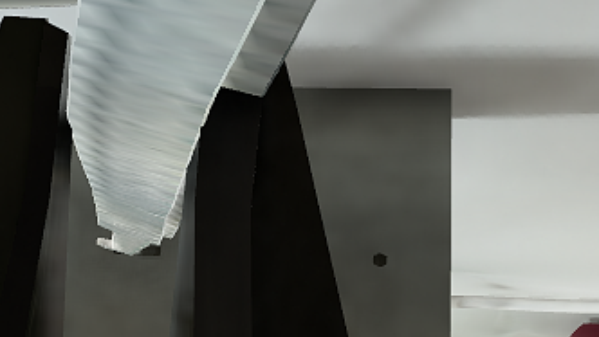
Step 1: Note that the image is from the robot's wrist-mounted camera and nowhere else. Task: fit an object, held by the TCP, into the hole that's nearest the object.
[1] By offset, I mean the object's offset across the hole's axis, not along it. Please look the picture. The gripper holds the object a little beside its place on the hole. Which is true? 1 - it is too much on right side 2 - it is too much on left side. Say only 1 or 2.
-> 2
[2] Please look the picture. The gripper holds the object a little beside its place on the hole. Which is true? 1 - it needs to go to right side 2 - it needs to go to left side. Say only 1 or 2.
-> 1
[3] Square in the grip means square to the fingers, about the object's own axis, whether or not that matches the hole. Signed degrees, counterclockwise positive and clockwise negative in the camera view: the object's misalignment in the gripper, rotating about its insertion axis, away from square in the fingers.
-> -12°
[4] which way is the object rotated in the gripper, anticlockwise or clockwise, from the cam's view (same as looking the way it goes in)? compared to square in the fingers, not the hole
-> clockwise
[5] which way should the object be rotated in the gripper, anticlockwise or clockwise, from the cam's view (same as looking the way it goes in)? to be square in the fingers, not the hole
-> anticlockwise
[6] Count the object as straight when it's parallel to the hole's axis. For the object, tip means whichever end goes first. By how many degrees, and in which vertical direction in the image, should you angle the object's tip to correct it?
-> 7° down
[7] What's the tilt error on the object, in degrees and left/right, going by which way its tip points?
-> 12° left
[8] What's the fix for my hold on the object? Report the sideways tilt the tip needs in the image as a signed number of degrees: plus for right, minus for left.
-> 12°
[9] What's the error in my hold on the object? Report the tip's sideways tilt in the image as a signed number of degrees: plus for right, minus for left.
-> -12°
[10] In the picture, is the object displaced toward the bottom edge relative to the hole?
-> Yes
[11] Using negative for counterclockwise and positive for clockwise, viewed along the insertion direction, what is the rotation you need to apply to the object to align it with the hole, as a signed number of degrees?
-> -12°
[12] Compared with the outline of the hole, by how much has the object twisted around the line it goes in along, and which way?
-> Clockwise, 12°.
